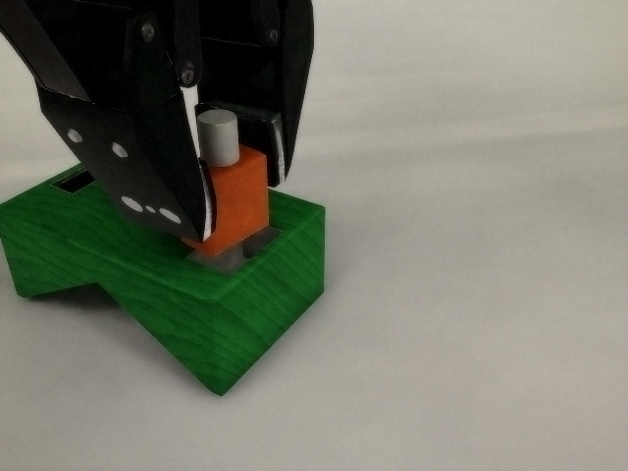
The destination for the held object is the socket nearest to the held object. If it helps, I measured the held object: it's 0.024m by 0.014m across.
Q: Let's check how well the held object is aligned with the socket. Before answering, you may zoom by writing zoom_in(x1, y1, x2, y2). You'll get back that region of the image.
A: zoom_in(140, 60, 390, 310)
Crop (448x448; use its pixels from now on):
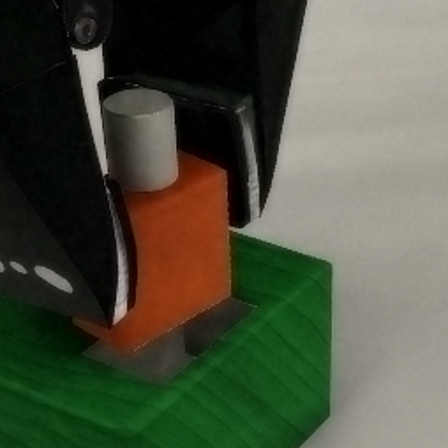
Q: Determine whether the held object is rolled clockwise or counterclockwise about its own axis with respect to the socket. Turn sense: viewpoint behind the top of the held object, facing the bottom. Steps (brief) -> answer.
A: Across its bottom, its midline runs from (98, 345) to (207, 285)
Matched to the socket, that would run from (107, 350) to (198, 281)
So it's rolled about 10° clockwise
Answer: Clockwise
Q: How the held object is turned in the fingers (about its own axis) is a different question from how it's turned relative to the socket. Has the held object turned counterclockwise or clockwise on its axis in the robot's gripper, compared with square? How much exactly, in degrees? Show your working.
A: Across its bottom, its midline runs from (98, 345) to (207, 285)
Square in the fingers, that would run from (107, 349) to (198, 281)
So it's rolled about 10° clockwise
Answer: 10° clockwise
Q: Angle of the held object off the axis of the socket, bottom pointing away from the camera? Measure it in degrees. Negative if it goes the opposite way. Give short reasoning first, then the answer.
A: Bottom at (154, 314)
30 mm back along its center line: (140, 140)
If it were straight, that would be at (141, 141)
The difference has a component of 0.6 px farther from the camera
At about 3.02 px/mm, that's 0.6 / 3.02 = 0.2 mm
Its top leans asin(0.2 / 30) = 0° that way
Answer: 0
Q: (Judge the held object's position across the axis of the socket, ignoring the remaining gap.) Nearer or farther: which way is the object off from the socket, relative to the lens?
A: Nearer
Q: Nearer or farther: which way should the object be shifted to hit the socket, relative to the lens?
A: Farther
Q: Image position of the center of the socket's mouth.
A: (171, 325)
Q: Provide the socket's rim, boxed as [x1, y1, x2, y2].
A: [77, 274, 260, 384]
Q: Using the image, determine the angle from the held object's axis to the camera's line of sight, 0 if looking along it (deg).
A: 57
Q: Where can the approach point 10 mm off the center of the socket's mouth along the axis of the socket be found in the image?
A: (167, 273)
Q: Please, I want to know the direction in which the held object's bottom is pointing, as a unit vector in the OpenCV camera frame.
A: [0.00, 0.84, 0.55]
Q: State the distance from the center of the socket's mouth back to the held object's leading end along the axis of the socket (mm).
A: 4.1
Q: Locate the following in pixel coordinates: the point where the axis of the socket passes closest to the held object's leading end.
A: (169, 304)
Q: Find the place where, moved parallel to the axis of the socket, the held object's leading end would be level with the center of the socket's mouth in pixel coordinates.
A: (156, 335)
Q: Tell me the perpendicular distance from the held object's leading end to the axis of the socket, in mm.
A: 3.5
